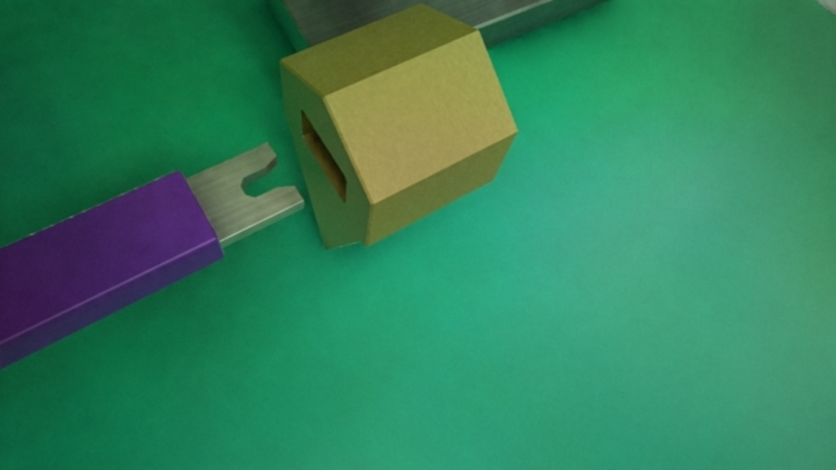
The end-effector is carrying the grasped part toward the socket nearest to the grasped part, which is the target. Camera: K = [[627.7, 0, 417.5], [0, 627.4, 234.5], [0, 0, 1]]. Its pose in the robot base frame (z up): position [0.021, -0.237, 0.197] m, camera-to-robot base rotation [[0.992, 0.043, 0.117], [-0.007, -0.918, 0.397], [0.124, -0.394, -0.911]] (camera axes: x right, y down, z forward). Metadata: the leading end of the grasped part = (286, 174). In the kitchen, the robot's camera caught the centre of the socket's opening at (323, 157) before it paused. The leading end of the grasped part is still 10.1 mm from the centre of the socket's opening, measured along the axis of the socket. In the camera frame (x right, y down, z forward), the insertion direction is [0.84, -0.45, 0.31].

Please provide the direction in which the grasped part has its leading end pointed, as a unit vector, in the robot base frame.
[0.84, 0.54, -0.01]

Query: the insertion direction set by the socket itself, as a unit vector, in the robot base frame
[0.85, 0.53, 0.00]

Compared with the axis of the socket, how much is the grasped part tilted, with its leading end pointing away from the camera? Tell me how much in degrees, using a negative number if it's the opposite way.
1

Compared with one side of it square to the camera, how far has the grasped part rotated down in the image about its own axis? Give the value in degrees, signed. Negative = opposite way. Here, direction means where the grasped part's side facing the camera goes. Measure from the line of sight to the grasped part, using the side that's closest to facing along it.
-26
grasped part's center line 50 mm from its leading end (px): (75, 273)
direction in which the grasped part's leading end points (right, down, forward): [0.83, -0.45, 0.32]
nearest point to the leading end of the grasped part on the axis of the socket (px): (286, 174)
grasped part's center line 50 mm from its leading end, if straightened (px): (75, 272)
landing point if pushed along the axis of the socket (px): (323, 157)
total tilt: 1 degree
